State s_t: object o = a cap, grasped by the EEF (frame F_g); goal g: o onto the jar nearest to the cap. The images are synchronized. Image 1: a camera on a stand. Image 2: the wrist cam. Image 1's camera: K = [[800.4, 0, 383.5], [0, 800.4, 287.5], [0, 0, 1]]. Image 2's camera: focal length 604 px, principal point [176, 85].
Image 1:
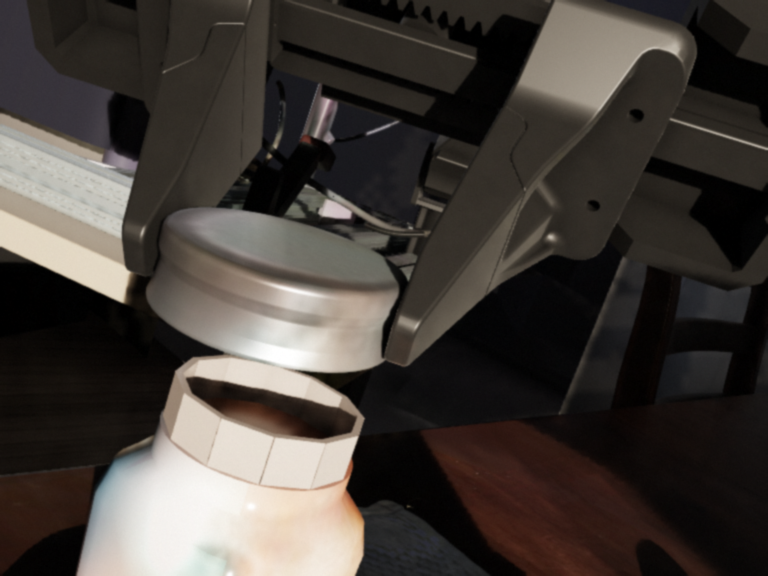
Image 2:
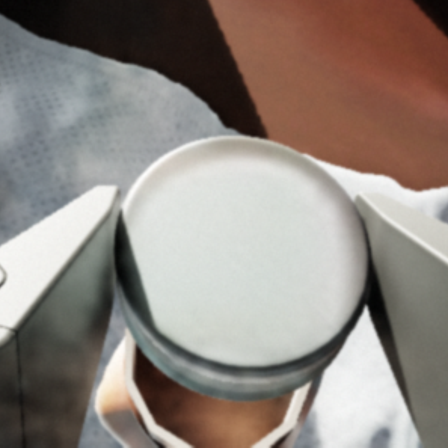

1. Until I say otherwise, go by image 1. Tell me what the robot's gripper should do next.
Tilt the cap's top 2 degrees right and 4 degrees farther from the camera, pivoting on its leading end. Move the cap 4.3 mm right and 8.7 mm farther from the camera. Then slide it straight on.
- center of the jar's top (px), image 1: [272, 395]
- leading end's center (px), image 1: [271, 317]
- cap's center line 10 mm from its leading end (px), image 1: [286, 262]
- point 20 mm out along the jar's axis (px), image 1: [304, 295]
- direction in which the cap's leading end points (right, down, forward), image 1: [-0.28, 0.92, 0.26]
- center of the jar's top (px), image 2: [217, 351]
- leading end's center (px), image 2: [235, 271]
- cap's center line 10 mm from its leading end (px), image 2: [241, 245]
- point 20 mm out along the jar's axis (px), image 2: [223, 320]
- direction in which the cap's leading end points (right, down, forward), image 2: [-0.02, 0.65, 0.76]
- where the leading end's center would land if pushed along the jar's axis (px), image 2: [229, 301]
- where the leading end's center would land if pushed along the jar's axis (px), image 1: [244, 405]
